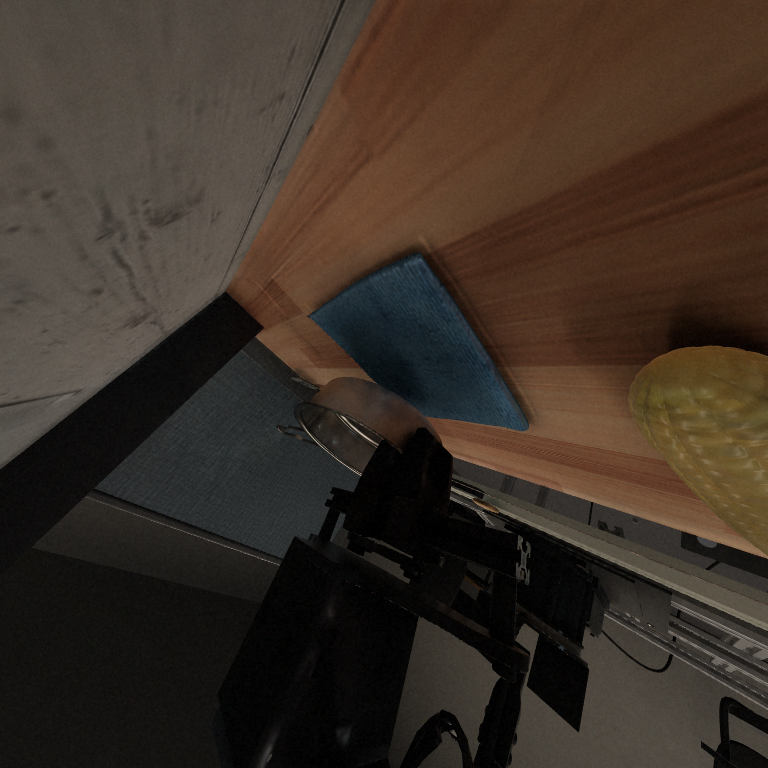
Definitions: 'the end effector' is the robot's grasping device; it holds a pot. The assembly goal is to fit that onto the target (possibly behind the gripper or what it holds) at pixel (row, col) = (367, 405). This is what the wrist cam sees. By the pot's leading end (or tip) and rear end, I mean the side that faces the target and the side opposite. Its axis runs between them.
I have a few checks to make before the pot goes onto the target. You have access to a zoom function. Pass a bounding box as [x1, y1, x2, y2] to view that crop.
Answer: [200, 130, 580, 510]
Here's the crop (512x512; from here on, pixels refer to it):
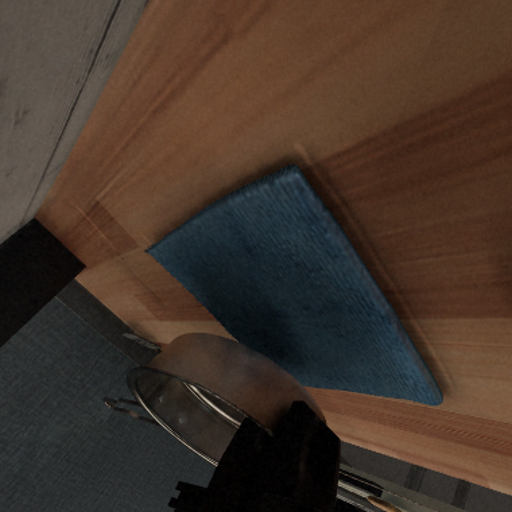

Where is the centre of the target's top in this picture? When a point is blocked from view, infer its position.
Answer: (277, 319)

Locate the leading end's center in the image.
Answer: (245, 392)

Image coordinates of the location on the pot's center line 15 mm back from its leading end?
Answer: (230, 416)

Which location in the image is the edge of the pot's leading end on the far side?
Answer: (229, 416)

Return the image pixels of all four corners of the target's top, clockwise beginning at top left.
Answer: (144, 250), (283, 150), (445, 407), (274, 383)

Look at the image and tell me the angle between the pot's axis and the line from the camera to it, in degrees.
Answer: 66°

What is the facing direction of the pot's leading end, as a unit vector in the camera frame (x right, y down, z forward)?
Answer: [0.49, -0.70, 0.52]

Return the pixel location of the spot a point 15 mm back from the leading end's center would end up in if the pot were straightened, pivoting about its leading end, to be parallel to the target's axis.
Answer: (229, 417)

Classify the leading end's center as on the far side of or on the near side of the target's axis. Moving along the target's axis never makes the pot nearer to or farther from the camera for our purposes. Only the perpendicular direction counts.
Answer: Far side

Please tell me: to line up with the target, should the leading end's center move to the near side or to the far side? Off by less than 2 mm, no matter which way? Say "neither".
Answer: Near side

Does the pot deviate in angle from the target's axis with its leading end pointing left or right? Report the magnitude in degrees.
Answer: 0°

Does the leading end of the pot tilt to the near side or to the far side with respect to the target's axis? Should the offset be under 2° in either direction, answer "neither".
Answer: Far side

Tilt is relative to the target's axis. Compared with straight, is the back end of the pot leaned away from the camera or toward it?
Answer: Toward the camera
